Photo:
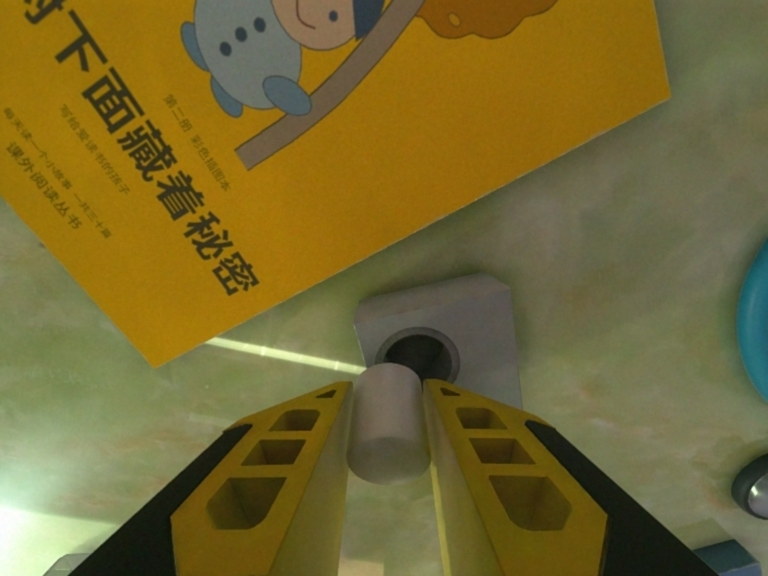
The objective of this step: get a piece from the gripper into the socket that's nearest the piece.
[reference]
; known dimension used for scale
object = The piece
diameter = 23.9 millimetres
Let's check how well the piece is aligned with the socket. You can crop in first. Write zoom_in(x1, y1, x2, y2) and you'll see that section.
zoom_in(270, 320, 510, 560)
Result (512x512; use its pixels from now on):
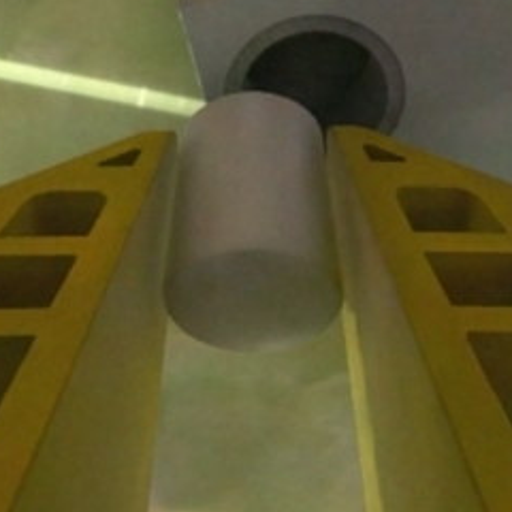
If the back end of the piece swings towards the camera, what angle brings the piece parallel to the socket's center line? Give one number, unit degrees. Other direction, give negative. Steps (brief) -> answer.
Leading end at x=252, y=144
20 mm back along its center line: x=252, y=261
If it were straight, that would be at x=253, y=240
The difference has a component of 22.8 px farther from the camera
At about 5.81 px/mm, that's 22.8 / 5.81 = 3.9 mm
Its back end leans asin(3.9 / 20) = 11° that way, so its leading end points closer to the camera
Answer: 11
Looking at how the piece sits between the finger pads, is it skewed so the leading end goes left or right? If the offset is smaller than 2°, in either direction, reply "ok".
ok
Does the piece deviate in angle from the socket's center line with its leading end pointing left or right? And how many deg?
right, 2°
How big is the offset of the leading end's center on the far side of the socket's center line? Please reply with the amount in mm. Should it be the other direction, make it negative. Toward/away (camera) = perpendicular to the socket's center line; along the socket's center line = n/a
5.8
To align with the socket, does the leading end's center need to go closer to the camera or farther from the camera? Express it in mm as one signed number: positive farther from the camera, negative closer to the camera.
-5.8
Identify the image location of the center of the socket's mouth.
x=314, y=97
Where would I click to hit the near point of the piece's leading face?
x=243, y=92
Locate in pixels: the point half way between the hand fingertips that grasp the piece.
x=251, y=155
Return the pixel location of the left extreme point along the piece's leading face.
x=182, y=149
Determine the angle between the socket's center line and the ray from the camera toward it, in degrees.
34°
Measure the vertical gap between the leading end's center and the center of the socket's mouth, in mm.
3.2 mm
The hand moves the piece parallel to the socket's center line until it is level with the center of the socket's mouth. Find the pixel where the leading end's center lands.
x=251, y=132
